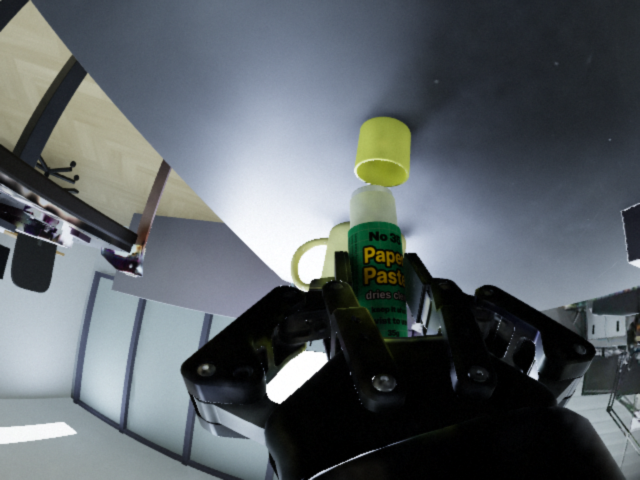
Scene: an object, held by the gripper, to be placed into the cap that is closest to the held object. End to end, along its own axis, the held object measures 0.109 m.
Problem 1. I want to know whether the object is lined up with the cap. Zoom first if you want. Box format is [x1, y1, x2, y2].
[200, 100, 470, 370]
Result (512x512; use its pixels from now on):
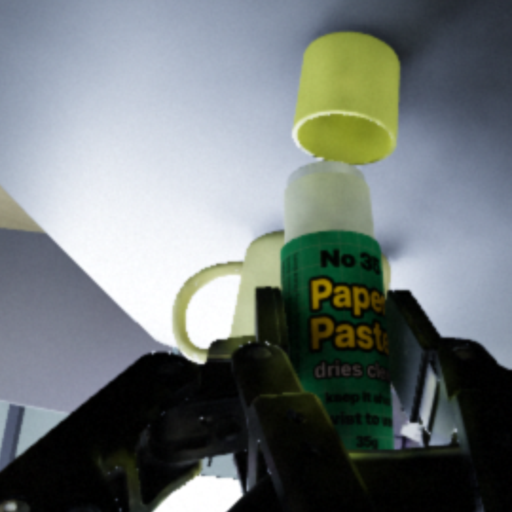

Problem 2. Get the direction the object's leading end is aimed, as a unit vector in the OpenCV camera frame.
[0.02, -0.92, 0.40]

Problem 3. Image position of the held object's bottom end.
(325,181)

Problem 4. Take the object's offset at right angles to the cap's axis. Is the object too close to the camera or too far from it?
Too far

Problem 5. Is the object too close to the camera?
No.

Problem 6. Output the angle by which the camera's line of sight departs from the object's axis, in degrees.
59°

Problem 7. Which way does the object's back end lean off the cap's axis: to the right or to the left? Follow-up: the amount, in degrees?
Right, 9°

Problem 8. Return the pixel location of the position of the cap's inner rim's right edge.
(391,146)

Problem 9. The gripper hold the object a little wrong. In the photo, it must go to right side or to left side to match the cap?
Right side

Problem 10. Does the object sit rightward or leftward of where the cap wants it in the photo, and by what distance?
Leftward, 4.2 mm

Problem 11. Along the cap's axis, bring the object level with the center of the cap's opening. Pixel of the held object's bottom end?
(327,168)

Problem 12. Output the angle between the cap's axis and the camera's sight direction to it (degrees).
59°

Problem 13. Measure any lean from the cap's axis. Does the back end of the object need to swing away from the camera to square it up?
Yes

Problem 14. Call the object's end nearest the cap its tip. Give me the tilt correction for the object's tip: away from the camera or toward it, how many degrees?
Toward the camera, 5°

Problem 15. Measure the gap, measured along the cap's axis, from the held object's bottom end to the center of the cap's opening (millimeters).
4.7 mm

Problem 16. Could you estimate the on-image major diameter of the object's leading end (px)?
79 px

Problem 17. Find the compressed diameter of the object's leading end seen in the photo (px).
41 px

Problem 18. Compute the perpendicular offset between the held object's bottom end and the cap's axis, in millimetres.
19.0 mm
